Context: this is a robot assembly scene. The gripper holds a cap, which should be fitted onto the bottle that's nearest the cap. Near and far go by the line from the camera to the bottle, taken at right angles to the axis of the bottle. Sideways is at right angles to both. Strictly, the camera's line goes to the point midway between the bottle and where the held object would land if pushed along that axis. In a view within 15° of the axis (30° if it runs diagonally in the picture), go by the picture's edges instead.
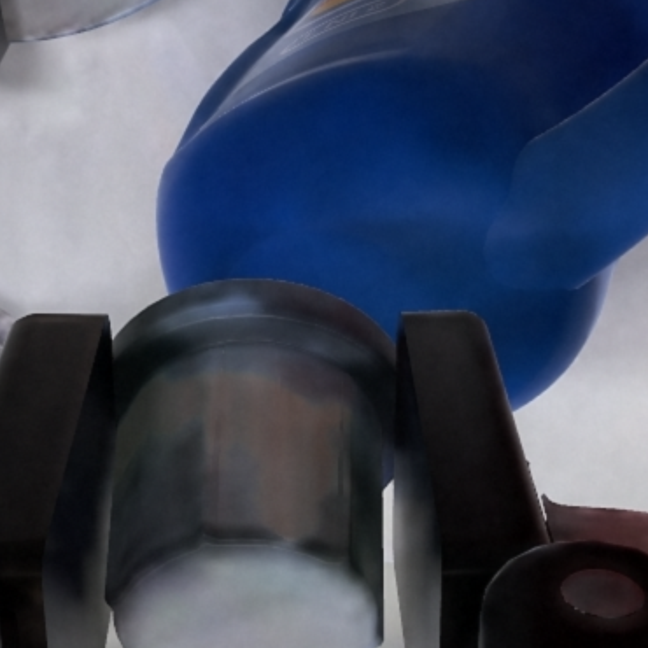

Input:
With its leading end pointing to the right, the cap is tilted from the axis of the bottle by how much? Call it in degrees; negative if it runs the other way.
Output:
-20
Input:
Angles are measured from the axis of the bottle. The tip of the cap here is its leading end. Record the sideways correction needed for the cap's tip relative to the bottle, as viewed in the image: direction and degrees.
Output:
Right, 20°
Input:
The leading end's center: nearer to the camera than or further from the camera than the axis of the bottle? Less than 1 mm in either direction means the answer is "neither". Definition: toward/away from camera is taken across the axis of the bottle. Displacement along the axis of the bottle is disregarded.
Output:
nearer
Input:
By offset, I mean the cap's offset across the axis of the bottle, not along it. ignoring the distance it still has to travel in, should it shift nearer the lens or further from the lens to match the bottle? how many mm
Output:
further from the lens, 8 mm
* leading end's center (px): (254, 395)
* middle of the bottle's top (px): (332, 332)
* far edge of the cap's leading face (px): (195, 493)
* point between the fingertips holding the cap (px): (253, 424)
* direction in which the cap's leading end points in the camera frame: [-0.02, -0.64, 0.77]
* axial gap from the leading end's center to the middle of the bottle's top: 25 mm
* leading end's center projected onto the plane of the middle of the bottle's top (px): (337, 260)
